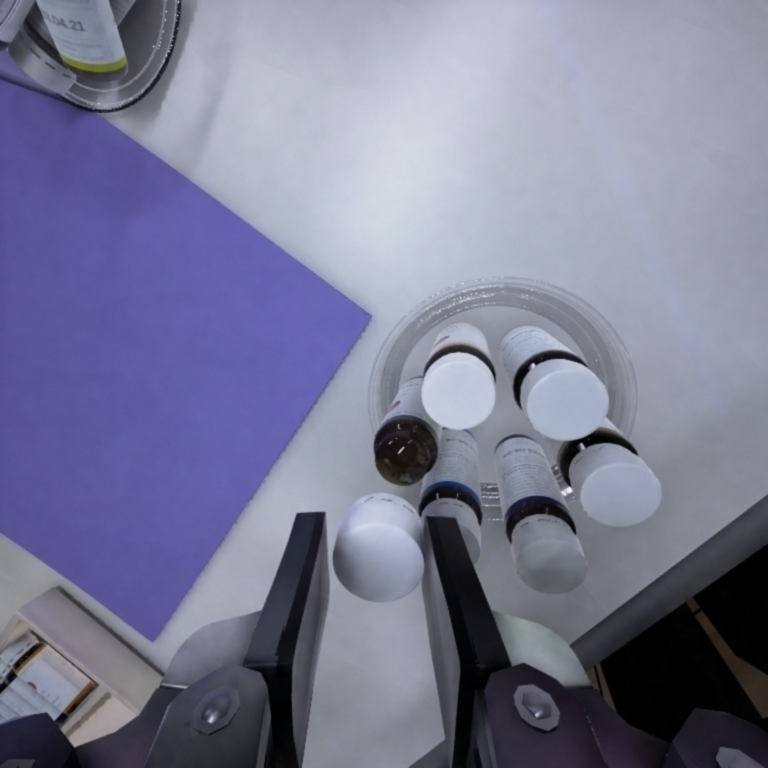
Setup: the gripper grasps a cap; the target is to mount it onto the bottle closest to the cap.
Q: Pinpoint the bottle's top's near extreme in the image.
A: (408, 439)
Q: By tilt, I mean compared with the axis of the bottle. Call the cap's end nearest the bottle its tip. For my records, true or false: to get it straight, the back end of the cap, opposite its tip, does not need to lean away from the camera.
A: False
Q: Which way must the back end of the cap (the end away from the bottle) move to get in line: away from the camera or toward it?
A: Away from the camera
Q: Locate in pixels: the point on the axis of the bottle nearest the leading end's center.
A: (381, 521)
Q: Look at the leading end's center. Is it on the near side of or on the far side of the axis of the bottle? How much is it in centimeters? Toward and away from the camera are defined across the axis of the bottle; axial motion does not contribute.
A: Far side, 0.18 cm
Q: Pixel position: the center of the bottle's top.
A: (400, 462)
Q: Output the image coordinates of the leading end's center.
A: (382, 527)
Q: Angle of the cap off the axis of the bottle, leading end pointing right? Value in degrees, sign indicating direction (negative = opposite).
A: -7
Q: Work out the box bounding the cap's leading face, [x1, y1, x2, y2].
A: [343, 492, 421, 561]
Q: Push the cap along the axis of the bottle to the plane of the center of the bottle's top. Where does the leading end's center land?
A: (401, 467)
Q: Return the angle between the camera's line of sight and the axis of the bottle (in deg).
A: 30°
